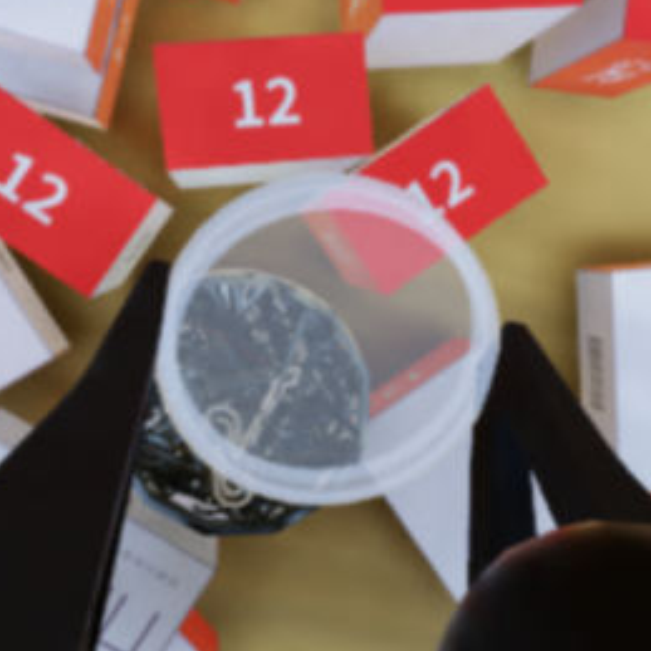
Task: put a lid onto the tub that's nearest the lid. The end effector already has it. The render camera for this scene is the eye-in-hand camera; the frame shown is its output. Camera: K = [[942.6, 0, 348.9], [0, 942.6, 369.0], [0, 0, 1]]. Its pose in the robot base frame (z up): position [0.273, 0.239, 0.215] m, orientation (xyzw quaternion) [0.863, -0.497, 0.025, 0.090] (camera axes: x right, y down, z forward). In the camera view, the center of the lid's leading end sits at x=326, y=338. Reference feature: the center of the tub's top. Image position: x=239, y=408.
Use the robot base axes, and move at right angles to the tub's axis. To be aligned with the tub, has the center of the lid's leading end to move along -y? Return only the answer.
no
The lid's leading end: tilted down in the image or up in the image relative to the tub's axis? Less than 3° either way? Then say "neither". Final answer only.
up
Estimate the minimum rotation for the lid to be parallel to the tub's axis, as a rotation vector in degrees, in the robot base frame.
[-8, 14, 0]
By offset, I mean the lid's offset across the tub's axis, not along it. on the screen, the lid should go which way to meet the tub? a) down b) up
a
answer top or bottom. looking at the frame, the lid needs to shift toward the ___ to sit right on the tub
bottom
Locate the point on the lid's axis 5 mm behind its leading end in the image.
x=329, y=350
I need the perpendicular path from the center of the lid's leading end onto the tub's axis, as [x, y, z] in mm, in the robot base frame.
[-19.5, 5.0, 0.0]
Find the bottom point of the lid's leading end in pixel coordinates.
x=321, y=483
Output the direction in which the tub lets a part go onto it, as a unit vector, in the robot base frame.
[0.00, 0.00, -1.00]
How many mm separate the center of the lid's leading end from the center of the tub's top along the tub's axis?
Unclear from nearly end-on: probably 2 to 20 mm. A look from the side would settle it.
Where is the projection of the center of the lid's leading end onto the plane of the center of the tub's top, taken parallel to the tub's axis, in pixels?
x=316, y=330
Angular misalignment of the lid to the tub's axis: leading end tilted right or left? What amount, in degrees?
0°
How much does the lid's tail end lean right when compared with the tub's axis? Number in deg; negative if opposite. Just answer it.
0
